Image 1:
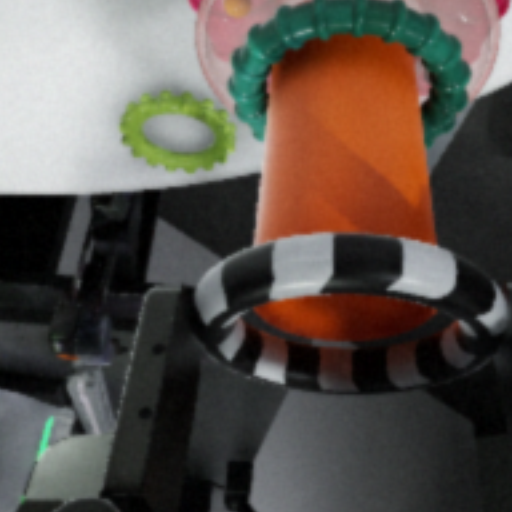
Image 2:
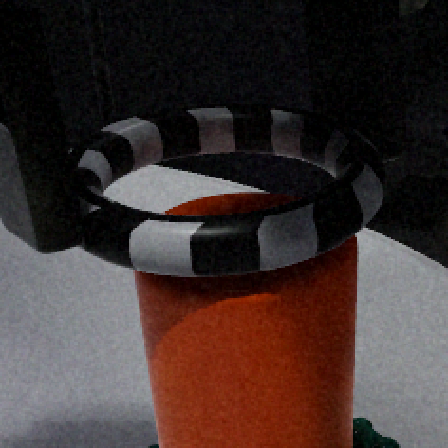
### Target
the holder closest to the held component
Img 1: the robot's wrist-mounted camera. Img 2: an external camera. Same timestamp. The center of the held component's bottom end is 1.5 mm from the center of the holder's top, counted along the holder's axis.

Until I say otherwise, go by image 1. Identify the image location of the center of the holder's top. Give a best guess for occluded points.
(345, 311)

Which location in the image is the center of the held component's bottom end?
(345, 299)

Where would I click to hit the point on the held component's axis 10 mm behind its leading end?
(345, 349)

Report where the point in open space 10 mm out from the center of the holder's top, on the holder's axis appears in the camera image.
(345, 358)

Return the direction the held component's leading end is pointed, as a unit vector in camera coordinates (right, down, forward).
[0.03, -0.81, 0.59]

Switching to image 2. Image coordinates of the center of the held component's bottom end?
(220, 205)

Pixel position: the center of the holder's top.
(245, 231)

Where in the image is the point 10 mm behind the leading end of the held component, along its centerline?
(216, 155)

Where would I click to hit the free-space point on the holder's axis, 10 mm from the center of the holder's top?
(242, 180)

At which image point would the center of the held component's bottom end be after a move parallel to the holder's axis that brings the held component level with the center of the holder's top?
(221, 213)

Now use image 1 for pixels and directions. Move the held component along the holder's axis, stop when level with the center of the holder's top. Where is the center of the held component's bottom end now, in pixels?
(345, 292)

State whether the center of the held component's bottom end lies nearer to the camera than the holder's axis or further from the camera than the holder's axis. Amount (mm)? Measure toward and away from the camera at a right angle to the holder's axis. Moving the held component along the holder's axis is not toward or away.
9.2 mm nearer

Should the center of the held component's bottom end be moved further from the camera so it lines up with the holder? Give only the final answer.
Yes

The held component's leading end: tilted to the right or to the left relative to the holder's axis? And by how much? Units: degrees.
0 degrees

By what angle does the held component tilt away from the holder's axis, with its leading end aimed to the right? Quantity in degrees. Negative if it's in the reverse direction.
0
